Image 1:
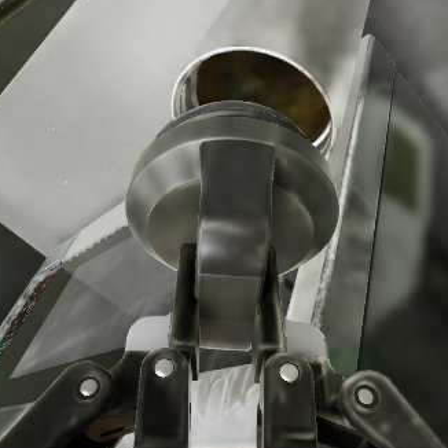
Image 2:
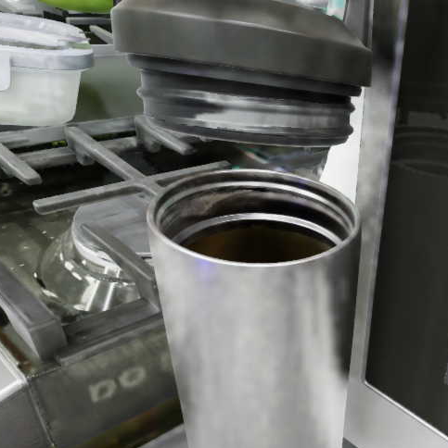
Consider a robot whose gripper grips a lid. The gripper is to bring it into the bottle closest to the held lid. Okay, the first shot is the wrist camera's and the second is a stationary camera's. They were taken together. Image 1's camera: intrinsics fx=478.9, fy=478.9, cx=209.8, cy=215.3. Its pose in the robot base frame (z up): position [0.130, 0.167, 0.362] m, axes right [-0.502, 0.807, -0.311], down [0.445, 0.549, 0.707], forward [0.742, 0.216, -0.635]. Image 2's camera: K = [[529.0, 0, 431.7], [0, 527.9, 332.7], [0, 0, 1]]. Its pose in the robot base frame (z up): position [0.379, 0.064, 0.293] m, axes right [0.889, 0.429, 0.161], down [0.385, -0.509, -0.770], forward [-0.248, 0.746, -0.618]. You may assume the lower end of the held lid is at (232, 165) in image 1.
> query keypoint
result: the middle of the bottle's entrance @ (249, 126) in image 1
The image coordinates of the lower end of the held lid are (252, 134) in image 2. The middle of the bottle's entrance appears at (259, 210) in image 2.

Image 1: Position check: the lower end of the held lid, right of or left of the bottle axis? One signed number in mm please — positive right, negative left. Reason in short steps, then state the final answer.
Leading end at (232, 165), bottle at (249, 126)
Gap along the axis ≈ 27.8 mm
Pushed straight in, it lands at (250, 124)
Its miss has a component of 0.4 px right
Scale that way ≈ 2.31 px/mm
Offset = 0.4 / 2.31 = 0.2 mm
Answer: 0.2

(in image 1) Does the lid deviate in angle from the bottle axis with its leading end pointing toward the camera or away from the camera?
Away

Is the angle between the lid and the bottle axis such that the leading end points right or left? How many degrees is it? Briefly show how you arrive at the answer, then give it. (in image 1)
Leading end at (232, 165)
50 mm back along its center line: (228, 268)
If it were straight, that would be at (189, 263)
The difference has a component of 36.9 px right
At about 3.06 px/mm, that's 36.9 / 3.06 = 12.1 mm
Its back end leans asin(12.1 / 50) = 14° that way, so its leading end points left
Answer: Left, 14 deg
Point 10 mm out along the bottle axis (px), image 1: (243, 140)
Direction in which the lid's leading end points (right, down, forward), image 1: [0.06, -0.74, 0.67]
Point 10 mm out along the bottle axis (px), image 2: (257, 185)
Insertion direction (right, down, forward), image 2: [-0.16, 0.77, 0.62]
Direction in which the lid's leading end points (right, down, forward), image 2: [-0.12, 0.91, 0.41]
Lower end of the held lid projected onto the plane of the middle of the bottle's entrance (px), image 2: (256, 210)
